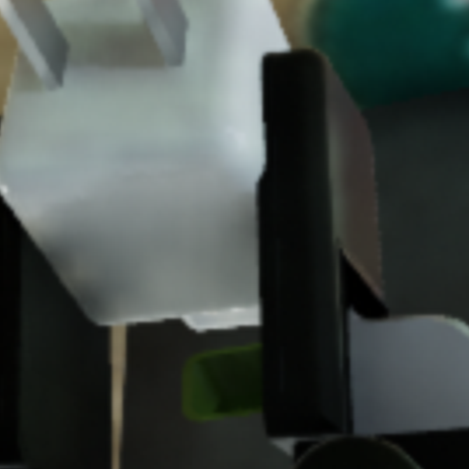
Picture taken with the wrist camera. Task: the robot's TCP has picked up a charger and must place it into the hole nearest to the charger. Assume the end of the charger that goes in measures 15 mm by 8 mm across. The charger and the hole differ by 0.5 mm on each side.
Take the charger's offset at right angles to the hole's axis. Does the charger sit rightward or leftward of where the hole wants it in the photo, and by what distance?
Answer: Rightward, 4.3 mm

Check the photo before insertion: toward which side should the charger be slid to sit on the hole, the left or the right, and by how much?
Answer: The left, 4.3 mm

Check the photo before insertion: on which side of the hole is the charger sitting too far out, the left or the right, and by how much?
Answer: The right, 4.3 mm

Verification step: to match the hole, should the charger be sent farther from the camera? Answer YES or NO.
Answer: YES

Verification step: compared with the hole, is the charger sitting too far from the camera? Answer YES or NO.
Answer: NO

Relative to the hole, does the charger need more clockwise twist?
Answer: No.

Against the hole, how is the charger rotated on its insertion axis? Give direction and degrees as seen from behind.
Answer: Clockwise 4°
